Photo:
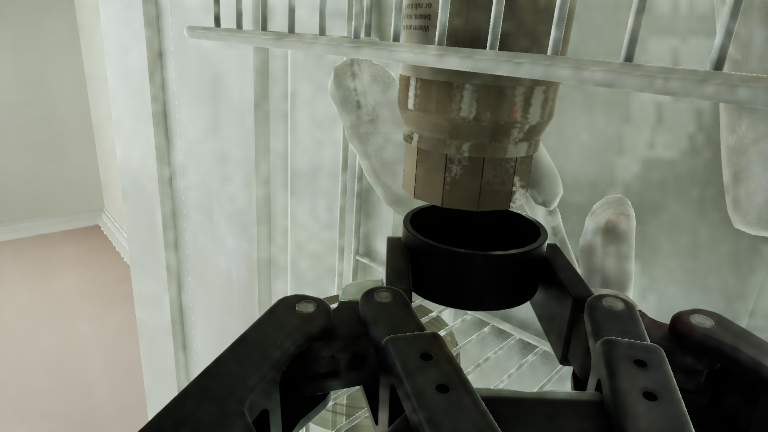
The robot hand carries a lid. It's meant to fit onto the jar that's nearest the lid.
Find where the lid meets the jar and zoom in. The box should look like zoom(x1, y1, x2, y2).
zoom(280, 100, 580, 400)
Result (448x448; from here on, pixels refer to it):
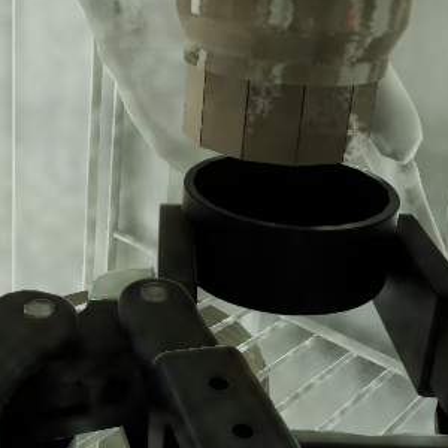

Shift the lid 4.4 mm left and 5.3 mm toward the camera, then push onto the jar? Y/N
No. That move goes the wrong way. Shift the lid 4.4 mm left and 5.3 mm away from the camera. Then guide it straight on.

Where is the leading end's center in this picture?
[289, 185]

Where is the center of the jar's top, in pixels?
[274, 135]

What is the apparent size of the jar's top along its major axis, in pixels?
183 px

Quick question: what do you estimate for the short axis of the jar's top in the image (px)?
53 px

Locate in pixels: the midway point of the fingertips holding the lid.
[276, 246]

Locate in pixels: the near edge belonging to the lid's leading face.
[285, 229]

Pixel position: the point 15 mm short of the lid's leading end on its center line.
[282, 249]

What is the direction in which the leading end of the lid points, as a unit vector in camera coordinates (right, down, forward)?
[0.03, -0.93, -0.36]

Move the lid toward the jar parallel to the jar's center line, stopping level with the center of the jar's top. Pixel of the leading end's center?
[294, 145]

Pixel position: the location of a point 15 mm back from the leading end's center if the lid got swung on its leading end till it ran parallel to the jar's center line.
[281, 249]

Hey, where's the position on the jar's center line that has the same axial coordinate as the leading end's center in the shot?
[269, 174]
